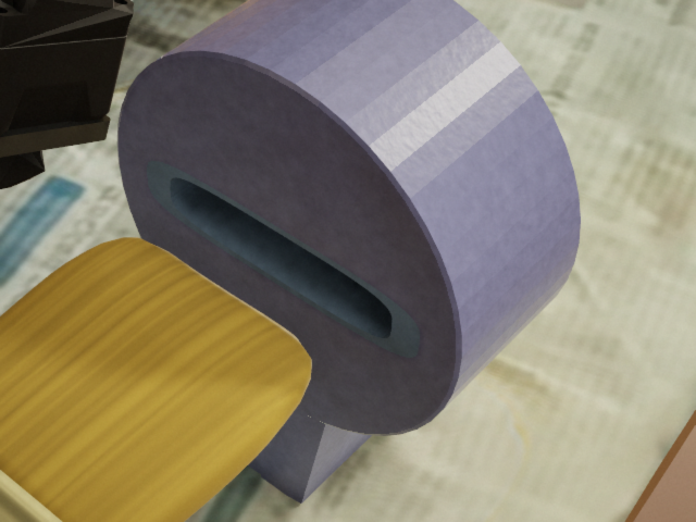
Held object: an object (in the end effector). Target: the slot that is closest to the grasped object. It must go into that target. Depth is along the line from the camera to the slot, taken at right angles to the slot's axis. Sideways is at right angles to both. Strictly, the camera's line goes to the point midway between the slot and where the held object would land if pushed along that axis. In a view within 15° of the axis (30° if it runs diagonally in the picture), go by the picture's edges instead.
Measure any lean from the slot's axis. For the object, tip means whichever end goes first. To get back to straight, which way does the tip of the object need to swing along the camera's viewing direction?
Away from the camera
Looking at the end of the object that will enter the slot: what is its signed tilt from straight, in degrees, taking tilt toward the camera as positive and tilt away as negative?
4.8°
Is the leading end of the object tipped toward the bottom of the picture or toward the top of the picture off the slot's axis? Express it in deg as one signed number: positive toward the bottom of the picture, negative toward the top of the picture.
-0.8
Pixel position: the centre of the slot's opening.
(276, 255)
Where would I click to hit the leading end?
(229, 293)
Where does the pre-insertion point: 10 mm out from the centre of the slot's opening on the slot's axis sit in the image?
(244, 281)
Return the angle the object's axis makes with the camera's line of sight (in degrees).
64.5
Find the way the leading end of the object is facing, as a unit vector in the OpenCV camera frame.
[0.65, -0.57, 0.50]
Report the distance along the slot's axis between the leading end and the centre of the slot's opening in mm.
14.3 mm
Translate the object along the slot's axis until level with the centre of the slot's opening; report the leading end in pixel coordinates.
(275, 255)
